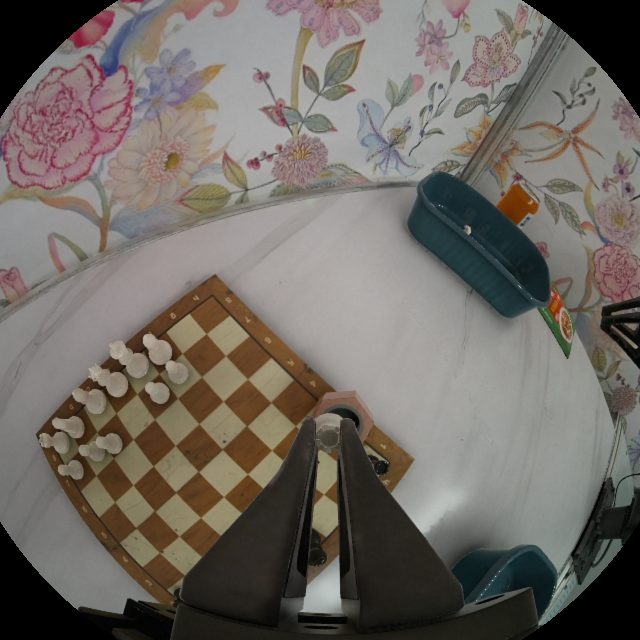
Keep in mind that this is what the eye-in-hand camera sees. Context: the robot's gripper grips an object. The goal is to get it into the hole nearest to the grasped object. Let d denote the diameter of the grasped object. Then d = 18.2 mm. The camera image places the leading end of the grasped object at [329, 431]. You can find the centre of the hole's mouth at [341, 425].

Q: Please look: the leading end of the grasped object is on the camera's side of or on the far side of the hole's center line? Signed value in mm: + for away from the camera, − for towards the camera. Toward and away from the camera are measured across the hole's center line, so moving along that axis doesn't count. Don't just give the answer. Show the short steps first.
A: Leading end at [329, 431], hole at [341, 425]
Gap along the axis ≈ 36.0 mm
Pushed straight in, it lands at [335, 411]
Its miss has a component of 12.8 px towards the camera
Scale that way ≈ 1.54 px/mm
Offset = 12.8 / 1.54 = 8.3 mm
So: -8.3
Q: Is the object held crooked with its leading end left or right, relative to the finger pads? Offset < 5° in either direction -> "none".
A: none
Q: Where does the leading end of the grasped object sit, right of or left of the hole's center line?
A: Left
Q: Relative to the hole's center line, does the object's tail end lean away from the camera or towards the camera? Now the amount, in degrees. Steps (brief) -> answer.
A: Leading end at [329, 431]
20 mm back along its center line: [329, 437]
If it were straight, that would be at [324, 448]
The difference has a component of 12.0 px towards the camera
At about 2.23 px/mm, that's 12.0 / 2.23 = 5.4 mm
Its tail end leans asin(5.4 / 20) = 16° that way, so its leading end points away from the camera
So: Towards, 16°
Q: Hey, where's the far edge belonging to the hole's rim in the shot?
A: [336, 442]
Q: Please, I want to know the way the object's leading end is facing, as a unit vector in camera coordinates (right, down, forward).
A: [0.03, 0.32, 0.95]
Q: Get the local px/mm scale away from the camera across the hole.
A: 1.5
